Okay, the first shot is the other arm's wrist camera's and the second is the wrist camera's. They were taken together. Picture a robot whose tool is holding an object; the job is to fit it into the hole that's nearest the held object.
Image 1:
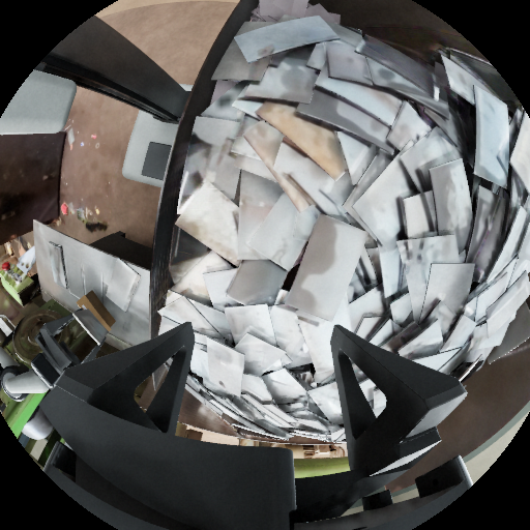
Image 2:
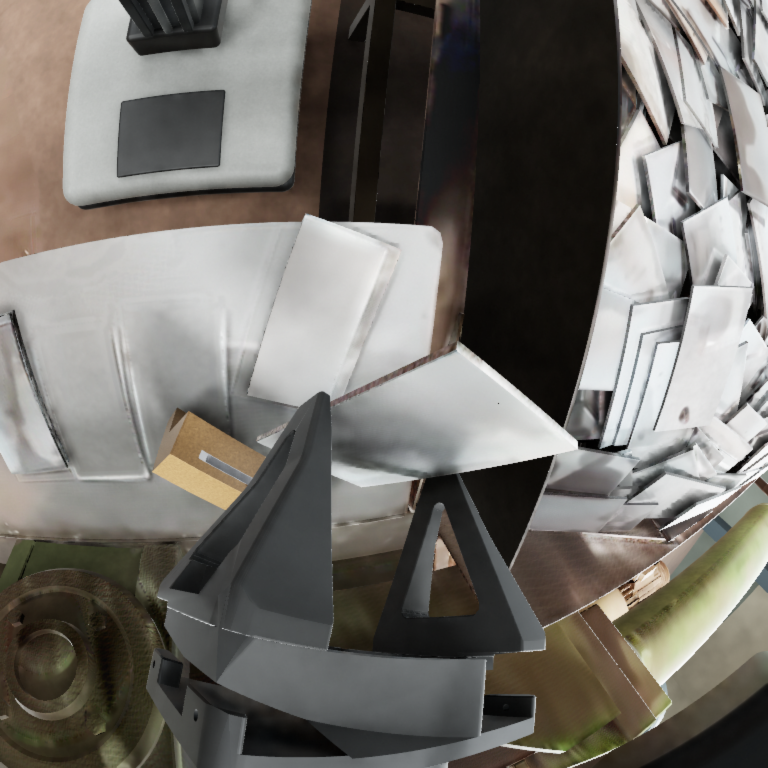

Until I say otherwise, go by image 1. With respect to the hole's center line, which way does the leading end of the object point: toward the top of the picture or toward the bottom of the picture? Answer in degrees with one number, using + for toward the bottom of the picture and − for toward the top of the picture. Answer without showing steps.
-7

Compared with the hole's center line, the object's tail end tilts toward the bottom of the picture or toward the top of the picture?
down

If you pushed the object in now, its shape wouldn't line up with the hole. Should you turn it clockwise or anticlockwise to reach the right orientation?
Turn it clockwise.

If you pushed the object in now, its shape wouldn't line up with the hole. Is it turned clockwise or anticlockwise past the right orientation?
It's turned anticlockwise past it.

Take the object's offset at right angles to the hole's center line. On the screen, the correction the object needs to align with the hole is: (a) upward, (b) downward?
(a) upward

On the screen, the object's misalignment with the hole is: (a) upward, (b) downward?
(b) downward

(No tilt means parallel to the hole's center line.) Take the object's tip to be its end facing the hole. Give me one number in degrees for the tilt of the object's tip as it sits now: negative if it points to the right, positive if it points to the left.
-14°

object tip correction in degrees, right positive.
-14

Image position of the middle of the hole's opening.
(92, 318)

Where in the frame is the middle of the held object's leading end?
(97, 320)

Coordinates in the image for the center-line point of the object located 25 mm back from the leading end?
(95, 322)

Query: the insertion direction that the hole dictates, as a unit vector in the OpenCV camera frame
[-0.76, 0.21, 0.61]

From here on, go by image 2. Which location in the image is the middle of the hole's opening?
(257, 485)

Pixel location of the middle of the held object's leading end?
(313, 464)

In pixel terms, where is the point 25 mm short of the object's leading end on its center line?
(341, 457)

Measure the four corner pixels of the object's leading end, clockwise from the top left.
(258, 436), (362, 482), (361, 487), (256, 441)

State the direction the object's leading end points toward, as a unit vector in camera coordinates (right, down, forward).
[-0.63, 0.29, 0.72]

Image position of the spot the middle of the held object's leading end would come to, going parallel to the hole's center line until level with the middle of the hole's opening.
(272, 483)

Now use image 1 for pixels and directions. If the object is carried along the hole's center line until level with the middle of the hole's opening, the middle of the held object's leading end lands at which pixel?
(96, 320)
